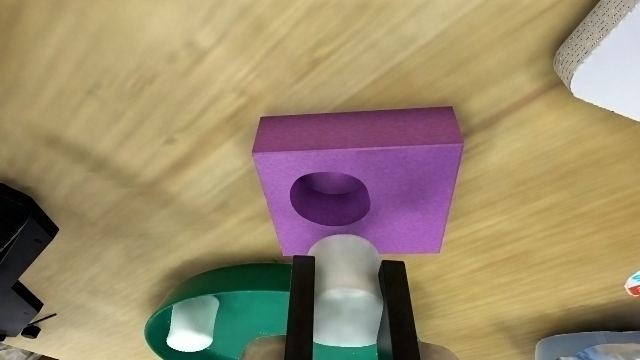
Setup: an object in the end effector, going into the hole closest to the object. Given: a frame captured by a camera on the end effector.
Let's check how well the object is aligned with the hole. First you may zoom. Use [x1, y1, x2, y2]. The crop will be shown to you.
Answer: [220, 90, 490, 360]
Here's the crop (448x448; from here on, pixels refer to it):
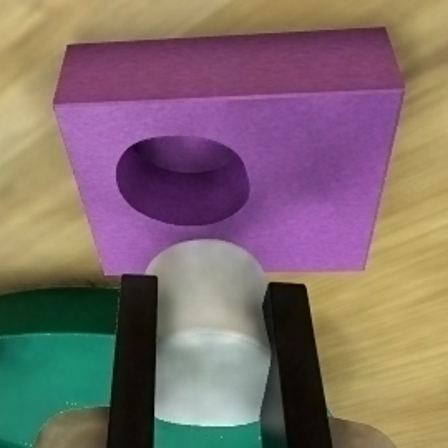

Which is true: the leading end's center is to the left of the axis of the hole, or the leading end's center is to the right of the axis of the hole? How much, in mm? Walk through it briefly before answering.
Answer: Leading end at (204, 283), hole at (181, 184)
Gap along the axis ≈ 15.5 mm
Pushed straight in, it lands at (204, 228)
Its miss has a component of 23.6 px to the right
Scale that way ≈ 4.25 px/mm
Offset = 23.6 / 4.25 = 5.6 mm
Answer: 5.6 mm right

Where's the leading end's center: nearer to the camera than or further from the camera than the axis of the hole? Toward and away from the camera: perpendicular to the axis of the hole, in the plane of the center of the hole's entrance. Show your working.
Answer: Leading end at (204, 283), hole at (181, 184)
Gap along the axis ≈ 15.5 mm
Pushed straight in, it lands at (204, 228)
Its miss has a component of 43.9 px further from the camera
Scale that way ≈ 2.66 px/mm
Offset = 43.9 / 2.66 = 16.5 mm
Answer: further

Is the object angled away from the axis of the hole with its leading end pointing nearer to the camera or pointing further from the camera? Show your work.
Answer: If it were straight, the object would be seen about 58° from end-on
It's seen about 43° from end-on
Its tail end leans 58 - 43 = 15° nearer to the camera, so its leading end points further from the camera
Answer: further

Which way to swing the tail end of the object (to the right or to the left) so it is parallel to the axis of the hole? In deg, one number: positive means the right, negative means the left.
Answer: -1
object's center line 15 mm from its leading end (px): (206, 333)
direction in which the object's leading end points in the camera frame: [0.02, -0.51, 0.86]
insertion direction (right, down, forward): [0.05, -0.72, 0.69]
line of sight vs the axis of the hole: 49 degrees
